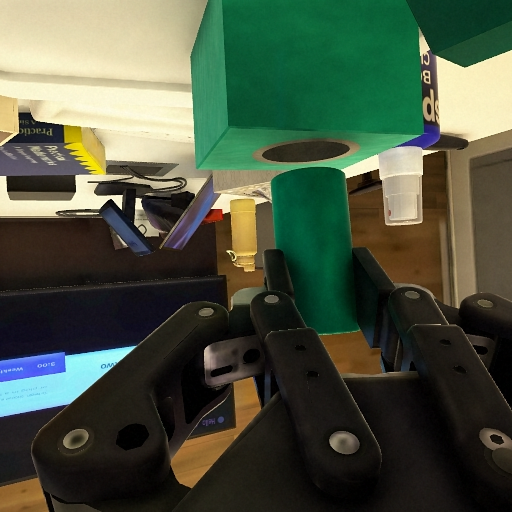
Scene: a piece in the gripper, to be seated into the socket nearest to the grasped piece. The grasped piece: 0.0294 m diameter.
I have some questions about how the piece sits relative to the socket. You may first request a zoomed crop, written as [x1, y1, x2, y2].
[170, 80, 470, 380]
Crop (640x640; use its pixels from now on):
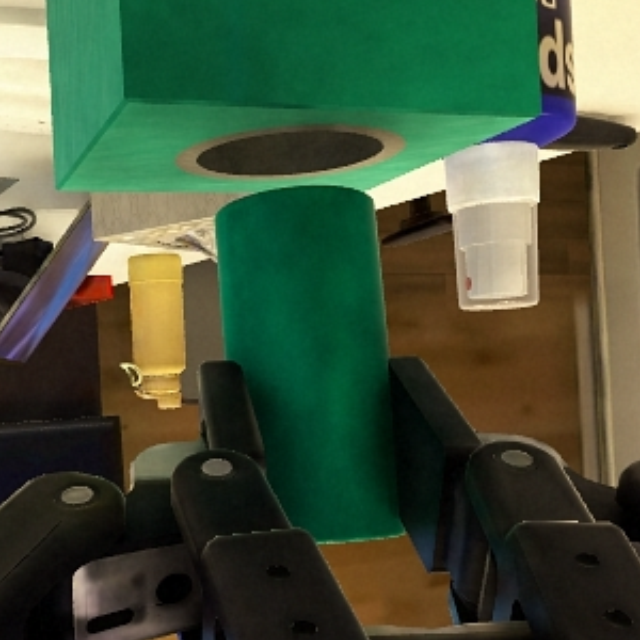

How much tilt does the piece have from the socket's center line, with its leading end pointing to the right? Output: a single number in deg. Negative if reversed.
-2

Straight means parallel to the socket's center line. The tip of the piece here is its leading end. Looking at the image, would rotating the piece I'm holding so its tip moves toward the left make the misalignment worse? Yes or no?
Yes

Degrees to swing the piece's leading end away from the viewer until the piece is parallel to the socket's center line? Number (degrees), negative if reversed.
-7

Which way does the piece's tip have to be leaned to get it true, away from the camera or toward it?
Toward

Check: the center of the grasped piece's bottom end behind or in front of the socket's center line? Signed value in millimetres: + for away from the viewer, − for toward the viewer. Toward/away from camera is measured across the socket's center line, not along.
-3.2

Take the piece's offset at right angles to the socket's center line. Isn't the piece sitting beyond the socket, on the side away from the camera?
No
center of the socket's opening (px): (288, 155)
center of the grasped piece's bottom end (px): (293, 210)
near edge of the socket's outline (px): (287, 132)
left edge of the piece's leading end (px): (214, 218)
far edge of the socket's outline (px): (289, 174)
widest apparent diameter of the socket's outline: 188 px
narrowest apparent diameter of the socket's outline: 42 px
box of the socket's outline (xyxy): [196, 130, 383, 175]
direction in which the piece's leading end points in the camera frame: [-0.07, -0.99, 0.12]
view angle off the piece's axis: 74°
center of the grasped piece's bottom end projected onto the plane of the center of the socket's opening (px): (290, 151)
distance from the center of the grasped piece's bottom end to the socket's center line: 3.2 mm
